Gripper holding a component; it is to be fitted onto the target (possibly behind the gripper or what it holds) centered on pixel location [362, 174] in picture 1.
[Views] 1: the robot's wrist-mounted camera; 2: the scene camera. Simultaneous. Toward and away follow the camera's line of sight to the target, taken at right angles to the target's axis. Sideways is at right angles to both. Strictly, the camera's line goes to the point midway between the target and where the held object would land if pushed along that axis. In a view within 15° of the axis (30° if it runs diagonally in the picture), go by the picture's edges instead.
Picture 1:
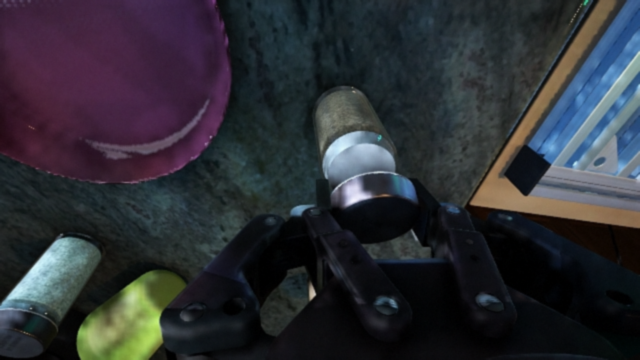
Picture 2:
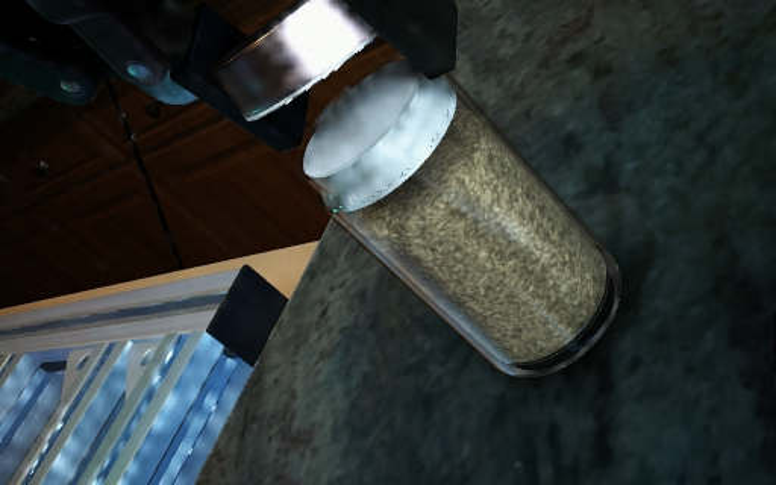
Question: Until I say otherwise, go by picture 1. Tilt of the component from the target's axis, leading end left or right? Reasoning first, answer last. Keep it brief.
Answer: Leading end at (371, 199)
10 mm back along its center line: (374, 215)
If it were straight, that would be at (375, 212)
The difference has a component of 1.6 px left
At about 2.04 px/mm, that's 1.6 / 2.04 = 0.8 mm
Its tail end leans asin(0.8 / 10) = 5° that way, so its leading end points right
=> right
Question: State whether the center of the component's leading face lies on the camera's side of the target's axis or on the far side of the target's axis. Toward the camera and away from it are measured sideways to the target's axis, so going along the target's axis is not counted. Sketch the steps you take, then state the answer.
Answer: Picture 1: leading end at (371, 199), target at (362, 174)
Picture 2: leading end at (324, 64), target at (357, 113)
Let g be the gap along the axis, d the offset away from picture 1's camera, and s the offset to the right in picture 1
s ≈ 0.4 mm
In picture 1 it looks 13.7 mm out along the axis: 0.6 g + 0.8 d = 13.7
In picture 2 it looks 13.5 mm out along the axis: 0.94 g + 0.33 d + 0.12 s = 13.5
Solving: g = 11.3 mm, d = 8.7 mm
=> far side
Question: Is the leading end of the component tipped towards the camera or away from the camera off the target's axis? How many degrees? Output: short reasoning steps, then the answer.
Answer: If it were straight, the component would be seen about 42° from end-on
It's seen about 55° from end-on
Its tail end leans 55 - 42 = 13° away from the camera, so its leading end points towards the camera
=> towards, 13°
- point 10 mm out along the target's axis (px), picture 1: (365, 185)
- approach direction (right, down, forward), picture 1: [-0.07, -0.59, 0.81]
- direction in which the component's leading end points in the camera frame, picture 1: [-0.07, -0.76, 0.65]
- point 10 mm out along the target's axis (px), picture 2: (328, 83)
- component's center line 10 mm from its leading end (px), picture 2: (298, 28)
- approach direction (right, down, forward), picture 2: [0.64, 0.61, 0.47]
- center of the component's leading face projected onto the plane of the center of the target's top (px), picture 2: (355, 97)
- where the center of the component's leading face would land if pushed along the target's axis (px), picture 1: (366, 186)
